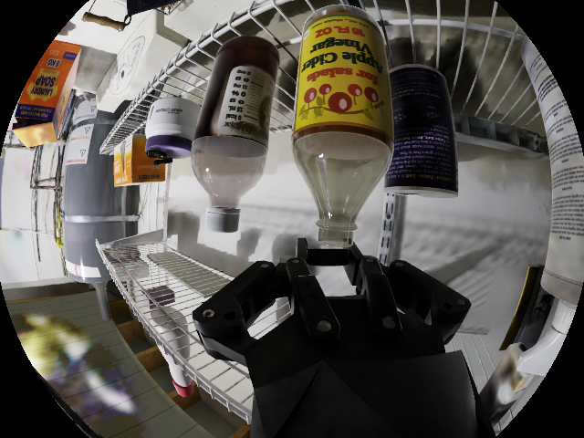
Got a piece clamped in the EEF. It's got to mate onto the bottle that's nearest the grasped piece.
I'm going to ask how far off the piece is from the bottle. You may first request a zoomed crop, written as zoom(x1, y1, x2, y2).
zoom(280, 190, 380, 290)
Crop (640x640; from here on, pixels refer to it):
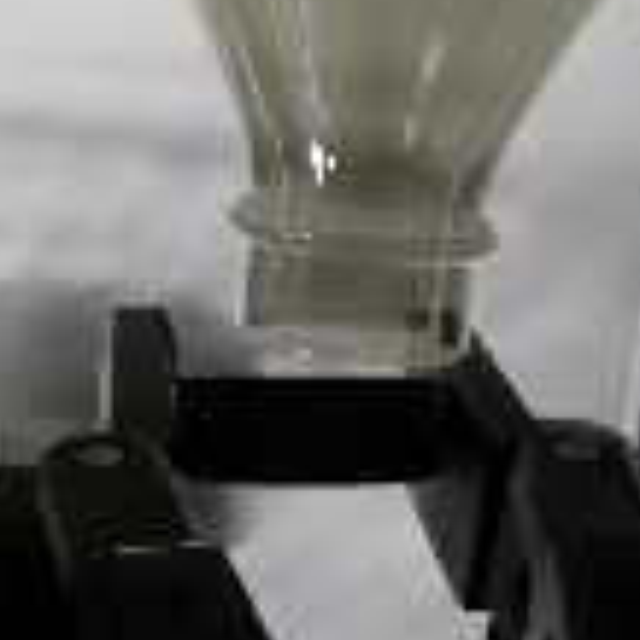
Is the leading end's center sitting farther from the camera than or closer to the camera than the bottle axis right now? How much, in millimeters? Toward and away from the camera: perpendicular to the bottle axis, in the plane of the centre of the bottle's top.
Unclear from this view: probably between 1.0 mm farther and 17.0 mm farther. I'd look again from closer, or from another side.
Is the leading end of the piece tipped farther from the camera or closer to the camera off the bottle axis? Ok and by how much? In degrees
farther, 13 degrees
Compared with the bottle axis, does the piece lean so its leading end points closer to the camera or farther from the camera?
farther
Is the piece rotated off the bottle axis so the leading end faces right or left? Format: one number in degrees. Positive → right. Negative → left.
-7
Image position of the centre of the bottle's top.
(350, 344)
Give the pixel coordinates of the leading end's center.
(309, 378)
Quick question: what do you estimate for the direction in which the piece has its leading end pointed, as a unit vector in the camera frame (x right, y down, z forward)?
[0.02, -0.99, 0.17]
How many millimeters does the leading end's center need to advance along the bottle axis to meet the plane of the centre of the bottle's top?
6.2 mm
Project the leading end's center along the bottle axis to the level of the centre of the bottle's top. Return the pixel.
(315, 325)
